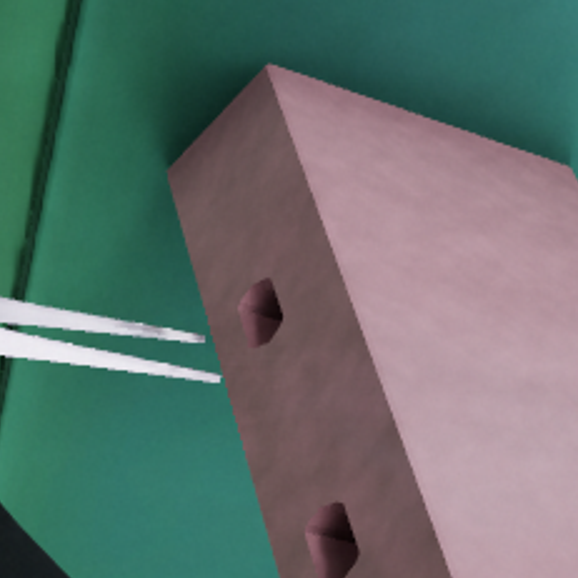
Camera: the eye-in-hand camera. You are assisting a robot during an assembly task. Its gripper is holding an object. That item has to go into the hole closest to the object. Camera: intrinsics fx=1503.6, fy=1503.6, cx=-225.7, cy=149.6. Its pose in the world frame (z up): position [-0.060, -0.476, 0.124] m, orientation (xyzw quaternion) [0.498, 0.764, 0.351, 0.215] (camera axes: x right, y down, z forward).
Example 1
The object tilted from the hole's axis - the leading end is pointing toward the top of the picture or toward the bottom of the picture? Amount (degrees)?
5 deg up

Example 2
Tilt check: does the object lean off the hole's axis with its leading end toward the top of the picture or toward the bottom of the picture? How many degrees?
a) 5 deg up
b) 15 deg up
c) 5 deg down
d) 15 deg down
a

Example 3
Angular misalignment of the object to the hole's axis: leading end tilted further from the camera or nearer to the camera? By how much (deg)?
5 deg further

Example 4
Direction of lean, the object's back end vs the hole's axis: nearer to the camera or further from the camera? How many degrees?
5 deg nearer

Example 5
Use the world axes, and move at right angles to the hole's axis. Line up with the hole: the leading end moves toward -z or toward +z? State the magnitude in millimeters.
6.1 mm -z

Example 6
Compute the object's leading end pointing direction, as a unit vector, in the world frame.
[0.02, 0.99, -0.12]

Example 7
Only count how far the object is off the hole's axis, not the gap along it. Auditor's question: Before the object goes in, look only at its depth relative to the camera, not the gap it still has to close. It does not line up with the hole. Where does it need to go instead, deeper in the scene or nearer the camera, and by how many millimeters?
Deeper in the scene, 2.3 mm

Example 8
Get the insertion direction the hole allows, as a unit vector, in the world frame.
[0.00, 1.00, 0.00]

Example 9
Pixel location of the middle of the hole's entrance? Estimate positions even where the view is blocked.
(260, 313)

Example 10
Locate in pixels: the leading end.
(210, 358)

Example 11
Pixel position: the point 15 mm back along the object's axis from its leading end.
(98, 341)

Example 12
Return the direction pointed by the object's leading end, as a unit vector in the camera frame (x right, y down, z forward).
[0.89, 0.18, 0.41]

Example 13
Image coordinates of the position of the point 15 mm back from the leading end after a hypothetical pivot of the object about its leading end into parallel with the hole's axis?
(93, 327)

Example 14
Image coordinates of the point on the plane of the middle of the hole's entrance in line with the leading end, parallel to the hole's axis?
(259, 371)

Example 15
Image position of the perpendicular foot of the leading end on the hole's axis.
(211, 300)
